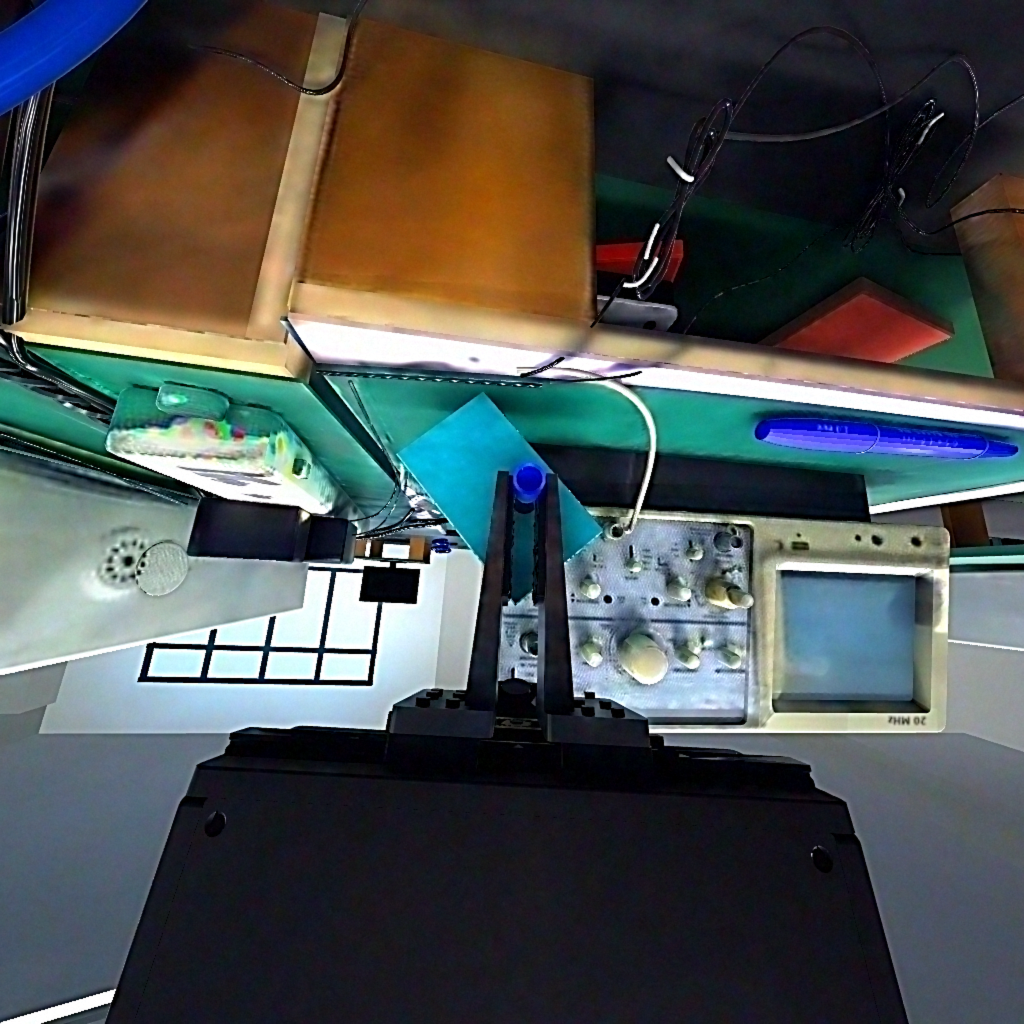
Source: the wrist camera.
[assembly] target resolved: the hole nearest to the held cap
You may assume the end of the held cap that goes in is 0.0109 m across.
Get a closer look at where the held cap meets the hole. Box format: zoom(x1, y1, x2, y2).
zoom(480, 440, 580, 540)
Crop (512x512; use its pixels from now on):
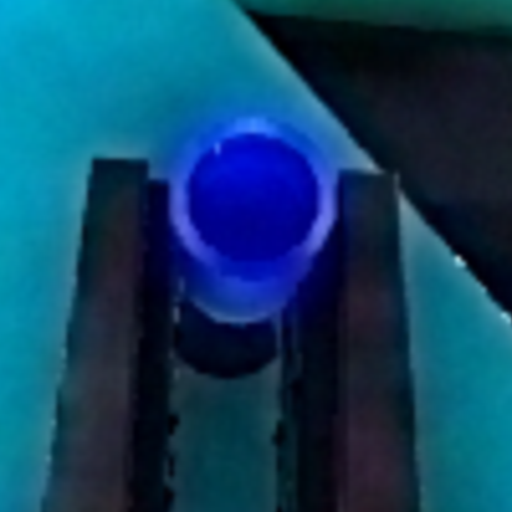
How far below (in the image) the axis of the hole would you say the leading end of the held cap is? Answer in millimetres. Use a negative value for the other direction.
+0.1
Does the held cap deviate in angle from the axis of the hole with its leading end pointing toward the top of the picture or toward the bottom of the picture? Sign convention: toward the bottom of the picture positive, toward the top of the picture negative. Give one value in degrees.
-4
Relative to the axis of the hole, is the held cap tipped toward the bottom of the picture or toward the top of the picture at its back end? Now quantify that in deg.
4° down
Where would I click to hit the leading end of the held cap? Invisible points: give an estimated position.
(237, 271)
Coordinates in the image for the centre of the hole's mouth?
(226, 313)
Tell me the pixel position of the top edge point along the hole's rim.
(226, 247)
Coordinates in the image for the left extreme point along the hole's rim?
(159, 312)
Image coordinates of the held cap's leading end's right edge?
(294, 271)
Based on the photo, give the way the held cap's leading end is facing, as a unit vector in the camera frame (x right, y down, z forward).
[0.01, 0.13, 0.99]
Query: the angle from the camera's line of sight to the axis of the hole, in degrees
13
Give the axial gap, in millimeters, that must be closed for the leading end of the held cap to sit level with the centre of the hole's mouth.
Can't tell exactly when looking along the axis: probably 12 to 29 mm. A side view would help.
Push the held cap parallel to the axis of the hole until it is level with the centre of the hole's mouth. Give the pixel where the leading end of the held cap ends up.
(227, 314)
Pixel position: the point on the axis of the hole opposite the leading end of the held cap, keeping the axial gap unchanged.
(237, 270)
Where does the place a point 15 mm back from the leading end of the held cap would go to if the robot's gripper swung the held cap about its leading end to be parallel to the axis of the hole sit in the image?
(250, 219)
